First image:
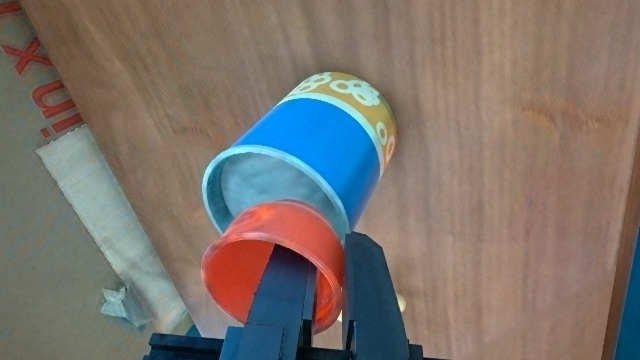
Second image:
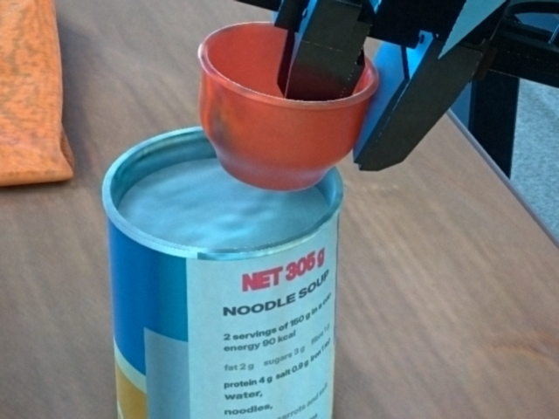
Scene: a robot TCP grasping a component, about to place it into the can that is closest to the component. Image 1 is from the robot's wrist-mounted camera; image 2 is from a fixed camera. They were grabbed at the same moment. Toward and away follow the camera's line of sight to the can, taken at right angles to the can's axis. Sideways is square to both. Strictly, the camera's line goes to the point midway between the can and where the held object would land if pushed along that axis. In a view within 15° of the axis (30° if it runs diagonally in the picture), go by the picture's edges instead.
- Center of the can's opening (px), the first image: (271, 218)
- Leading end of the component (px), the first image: (296, 227)
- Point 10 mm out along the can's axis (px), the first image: (258, 234)
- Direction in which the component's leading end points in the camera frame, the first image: [0.24, -0.55, 0.80]
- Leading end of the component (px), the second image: (270, 167)
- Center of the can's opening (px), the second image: (223, 184)
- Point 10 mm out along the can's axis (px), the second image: (222, 152)
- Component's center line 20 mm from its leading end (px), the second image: (282, 101)
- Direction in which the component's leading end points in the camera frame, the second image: [-0.16, 0.85, 0.50]
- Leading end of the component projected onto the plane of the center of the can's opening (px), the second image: (270, 178)
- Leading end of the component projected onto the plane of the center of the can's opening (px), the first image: (300, 222)
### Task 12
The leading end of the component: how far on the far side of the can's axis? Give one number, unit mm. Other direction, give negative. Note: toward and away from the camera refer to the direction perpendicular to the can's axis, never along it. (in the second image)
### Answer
3.2
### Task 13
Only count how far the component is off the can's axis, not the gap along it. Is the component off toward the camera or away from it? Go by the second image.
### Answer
away
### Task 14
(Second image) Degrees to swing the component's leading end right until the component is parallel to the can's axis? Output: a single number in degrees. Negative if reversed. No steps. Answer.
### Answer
8.5
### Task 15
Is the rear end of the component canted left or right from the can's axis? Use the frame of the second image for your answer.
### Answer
Right
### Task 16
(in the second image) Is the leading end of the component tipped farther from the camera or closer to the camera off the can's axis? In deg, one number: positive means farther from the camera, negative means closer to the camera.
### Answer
-2.0
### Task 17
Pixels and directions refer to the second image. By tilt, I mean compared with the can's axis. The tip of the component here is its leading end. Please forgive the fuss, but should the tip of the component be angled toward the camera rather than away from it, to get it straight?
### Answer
No
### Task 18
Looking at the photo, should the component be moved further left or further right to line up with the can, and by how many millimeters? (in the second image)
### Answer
Further left, 12.6 mm
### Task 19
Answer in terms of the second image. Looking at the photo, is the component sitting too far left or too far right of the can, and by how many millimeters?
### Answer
Too far right, 12.6 mm
